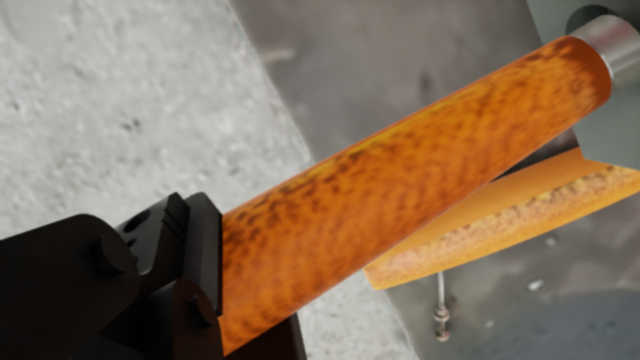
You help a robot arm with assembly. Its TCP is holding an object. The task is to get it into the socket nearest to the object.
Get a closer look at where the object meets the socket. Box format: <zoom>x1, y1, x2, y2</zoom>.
<zoom>300, 0, 640, 340</zoom>
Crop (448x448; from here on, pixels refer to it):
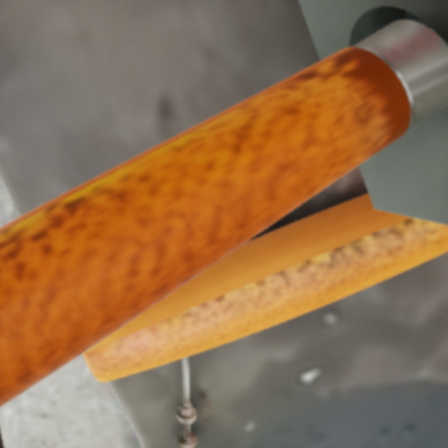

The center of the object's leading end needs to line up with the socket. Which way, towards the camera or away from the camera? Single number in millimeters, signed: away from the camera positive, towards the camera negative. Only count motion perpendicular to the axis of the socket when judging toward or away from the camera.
13.2

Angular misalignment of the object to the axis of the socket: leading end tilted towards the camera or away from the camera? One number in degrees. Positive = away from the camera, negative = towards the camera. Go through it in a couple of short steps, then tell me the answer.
If it were straight, the object would be seen about 50° from end-on
It's seen about 57° from end-on
Its back end leans 57 - 50 = 7° away from the camera, so its leading end points towards the camera
Answer: -7

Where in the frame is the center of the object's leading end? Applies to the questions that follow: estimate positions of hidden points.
[425, 60]

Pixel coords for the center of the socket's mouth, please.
[396, 64]

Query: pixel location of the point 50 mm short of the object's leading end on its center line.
[178, 207]

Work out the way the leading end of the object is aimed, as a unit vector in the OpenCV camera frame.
[0.86, -0.51, -0.04]

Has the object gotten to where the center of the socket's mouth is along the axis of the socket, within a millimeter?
no

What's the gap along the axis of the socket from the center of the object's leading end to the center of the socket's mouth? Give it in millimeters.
5.4 mm

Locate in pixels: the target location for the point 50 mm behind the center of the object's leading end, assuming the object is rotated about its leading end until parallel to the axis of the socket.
[186, 204]
